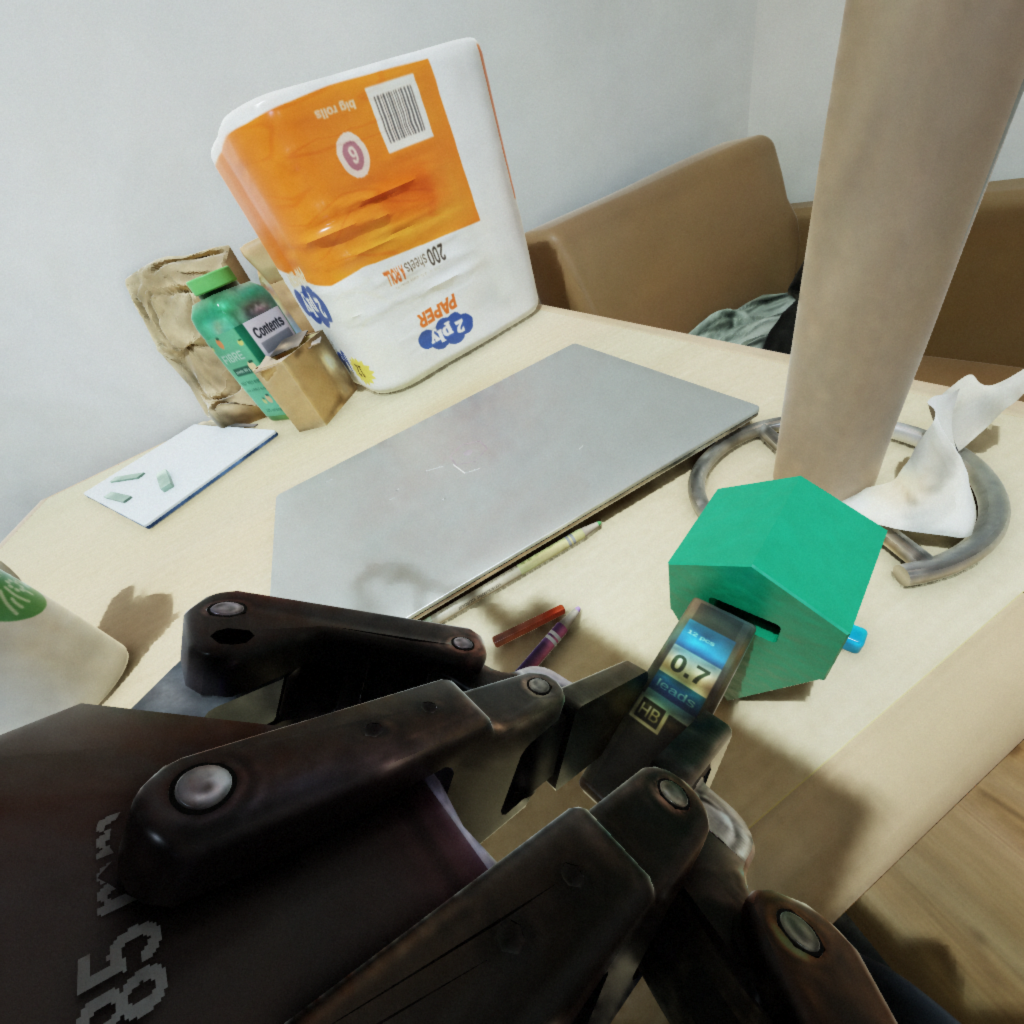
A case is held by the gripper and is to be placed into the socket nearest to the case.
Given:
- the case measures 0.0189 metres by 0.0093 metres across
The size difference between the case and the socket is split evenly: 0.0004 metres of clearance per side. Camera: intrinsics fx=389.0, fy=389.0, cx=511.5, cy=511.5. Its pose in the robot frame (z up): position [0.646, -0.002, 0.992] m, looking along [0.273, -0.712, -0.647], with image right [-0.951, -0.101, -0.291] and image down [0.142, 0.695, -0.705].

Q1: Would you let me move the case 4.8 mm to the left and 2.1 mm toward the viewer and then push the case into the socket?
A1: Not yet. That move goes the wrong way. Twist the case 4° anticlockwise, as seen from its rear end. Move the case 4.8 mm to the right and 2.1 mm toward the viewer. Then guide it straight in.

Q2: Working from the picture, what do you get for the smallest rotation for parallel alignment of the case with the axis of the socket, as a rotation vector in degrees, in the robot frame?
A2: [1, 0, 1]

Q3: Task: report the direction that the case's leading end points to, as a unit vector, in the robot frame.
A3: [-0.60, -0.80, 0.01]

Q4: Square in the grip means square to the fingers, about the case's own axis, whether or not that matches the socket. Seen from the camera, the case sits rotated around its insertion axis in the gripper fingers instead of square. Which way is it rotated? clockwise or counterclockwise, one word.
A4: clockwise

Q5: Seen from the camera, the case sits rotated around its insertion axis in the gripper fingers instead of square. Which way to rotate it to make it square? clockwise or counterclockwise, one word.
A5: counterclockwise

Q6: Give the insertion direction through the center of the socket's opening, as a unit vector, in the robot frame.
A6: [-0.59, -0.81, 0.00]
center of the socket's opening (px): (741, 619)
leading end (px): (723, 616)
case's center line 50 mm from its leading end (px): (641, 758)
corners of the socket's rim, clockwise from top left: (709, 596), (781, 626), (776, 644), (707, 613)
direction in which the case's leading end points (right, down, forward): [0.65, -0.65, 0.40]
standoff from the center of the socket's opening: 0.8 mm
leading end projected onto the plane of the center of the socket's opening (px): (724, 614)
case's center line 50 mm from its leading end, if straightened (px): (643, 760)
